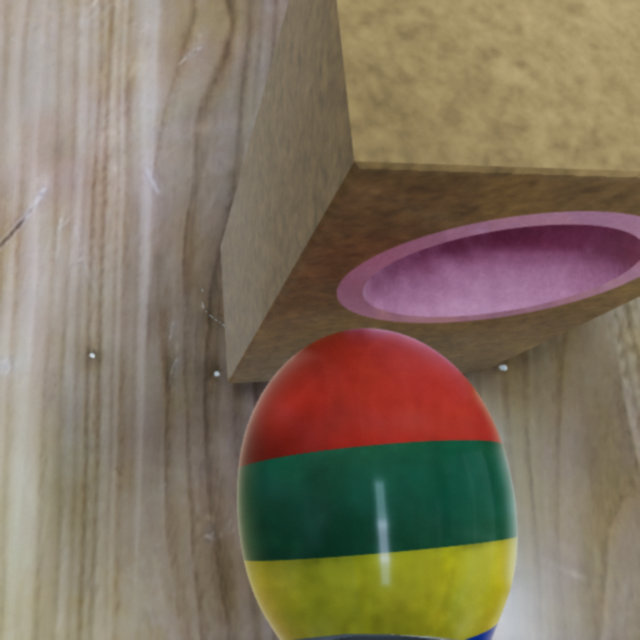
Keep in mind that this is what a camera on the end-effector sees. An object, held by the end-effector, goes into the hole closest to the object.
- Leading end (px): (354, 331)
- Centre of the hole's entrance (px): (497, 278)
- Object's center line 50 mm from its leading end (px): (382, 569)
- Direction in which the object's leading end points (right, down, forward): [-0.10, -0.96, 0.24]
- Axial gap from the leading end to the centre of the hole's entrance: 9.6 mm
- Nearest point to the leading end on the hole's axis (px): (504, 319)
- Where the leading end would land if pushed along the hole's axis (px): (349, 290)
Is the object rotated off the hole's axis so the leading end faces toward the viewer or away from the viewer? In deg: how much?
Toward, 1°
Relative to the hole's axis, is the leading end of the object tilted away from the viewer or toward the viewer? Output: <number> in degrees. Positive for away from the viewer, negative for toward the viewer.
-1
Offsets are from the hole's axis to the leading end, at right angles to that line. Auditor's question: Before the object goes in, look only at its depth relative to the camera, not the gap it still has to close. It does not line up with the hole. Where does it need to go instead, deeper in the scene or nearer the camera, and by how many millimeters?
Deeper in the scene, 6.6 mm
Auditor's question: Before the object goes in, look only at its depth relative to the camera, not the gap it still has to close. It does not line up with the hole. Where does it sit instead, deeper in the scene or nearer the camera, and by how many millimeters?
Nearer the camera, 6.6 mm
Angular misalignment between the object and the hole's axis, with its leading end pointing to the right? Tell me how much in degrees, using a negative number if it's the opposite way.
-1
